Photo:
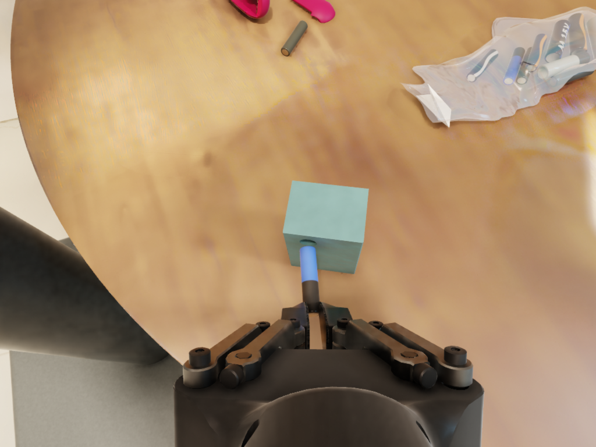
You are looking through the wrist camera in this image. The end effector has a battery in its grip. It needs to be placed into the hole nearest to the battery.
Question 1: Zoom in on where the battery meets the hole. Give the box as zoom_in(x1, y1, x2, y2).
zoom_in(250, 230, 350, 330)
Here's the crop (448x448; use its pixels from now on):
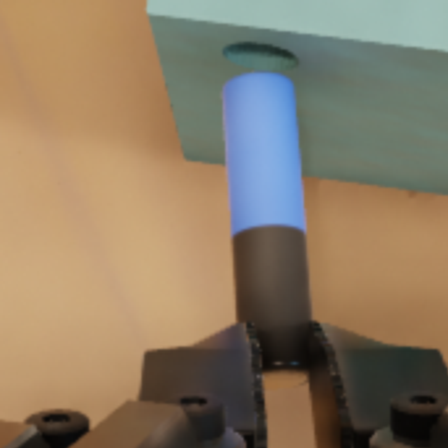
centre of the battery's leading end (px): (257, 79)
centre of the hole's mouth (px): (260, 57)
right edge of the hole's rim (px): (299, 63)
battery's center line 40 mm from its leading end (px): (276, 348)
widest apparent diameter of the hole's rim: 78 px
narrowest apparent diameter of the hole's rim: 26 px
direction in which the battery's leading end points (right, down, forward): [-0.05, -0.87, 0.49]
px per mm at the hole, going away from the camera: 2.3
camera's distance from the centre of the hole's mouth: 25.0 cm
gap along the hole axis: 3.5 mm
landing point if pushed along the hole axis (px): (260, 57)
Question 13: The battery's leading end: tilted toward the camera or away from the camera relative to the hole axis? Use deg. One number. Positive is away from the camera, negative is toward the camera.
+7
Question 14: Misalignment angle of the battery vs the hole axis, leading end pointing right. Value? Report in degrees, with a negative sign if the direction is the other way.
-12
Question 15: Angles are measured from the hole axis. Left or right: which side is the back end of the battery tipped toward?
Right
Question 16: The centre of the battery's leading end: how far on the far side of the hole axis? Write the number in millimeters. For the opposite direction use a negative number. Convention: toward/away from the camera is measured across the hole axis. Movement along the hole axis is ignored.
+0.3
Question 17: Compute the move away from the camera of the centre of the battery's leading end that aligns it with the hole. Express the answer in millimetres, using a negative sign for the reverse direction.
-0.3
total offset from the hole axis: 0.3 mm
